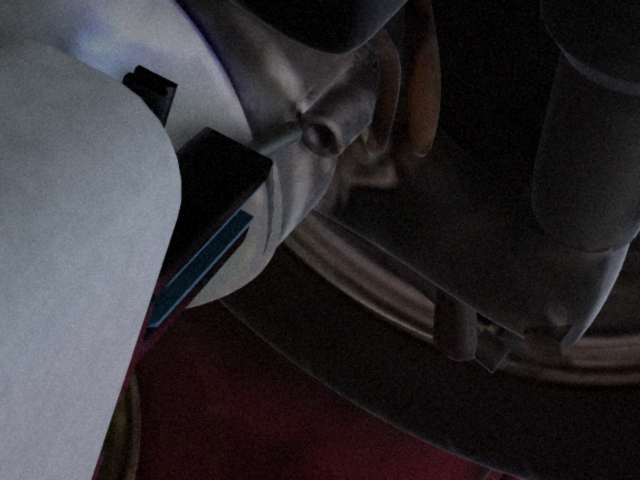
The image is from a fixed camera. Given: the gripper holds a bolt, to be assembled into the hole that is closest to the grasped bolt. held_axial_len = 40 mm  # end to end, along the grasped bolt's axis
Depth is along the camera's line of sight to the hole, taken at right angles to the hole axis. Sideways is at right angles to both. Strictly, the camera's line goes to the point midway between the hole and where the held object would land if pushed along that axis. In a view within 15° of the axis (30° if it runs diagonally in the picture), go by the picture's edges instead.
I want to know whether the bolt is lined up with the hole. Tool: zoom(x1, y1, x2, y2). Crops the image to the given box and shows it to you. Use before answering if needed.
zoom(220, 80, 340, 200)
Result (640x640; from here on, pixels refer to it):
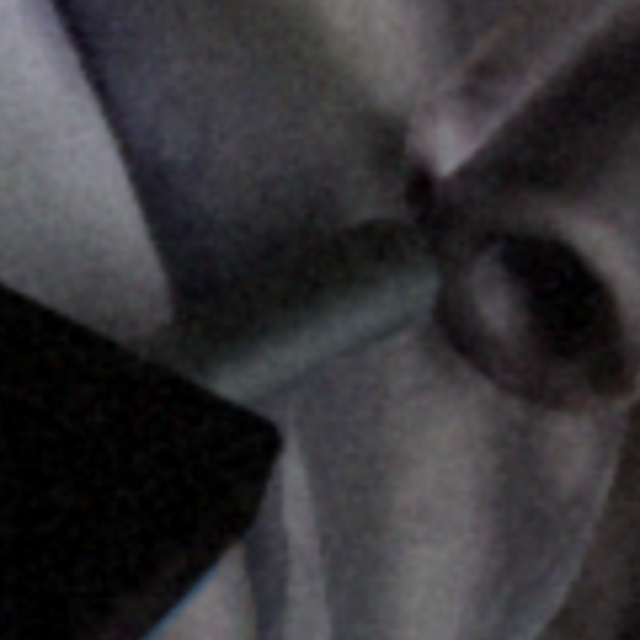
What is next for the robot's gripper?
Swing the bolt's tail end 11° down in the image and 10° away from the camera, pivoting on its leading end. Shift the bolt 6 mm down in the image and 2 mm towards the camera. Then slide it straight in.
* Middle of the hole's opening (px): (529, 301)
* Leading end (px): (398, 268)
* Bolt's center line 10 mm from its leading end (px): (281, 330)
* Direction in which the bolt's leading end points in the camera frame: [0.57, -0.37, 0.74]
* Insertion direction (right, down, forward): [0.54, -0.59, 0.60]
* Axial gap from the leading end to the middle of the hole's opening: 3 mm
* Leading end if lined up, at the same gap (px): (496, 334)
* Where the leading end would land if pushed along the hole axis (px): (432, 235)
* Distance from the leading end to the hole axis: 6 mm
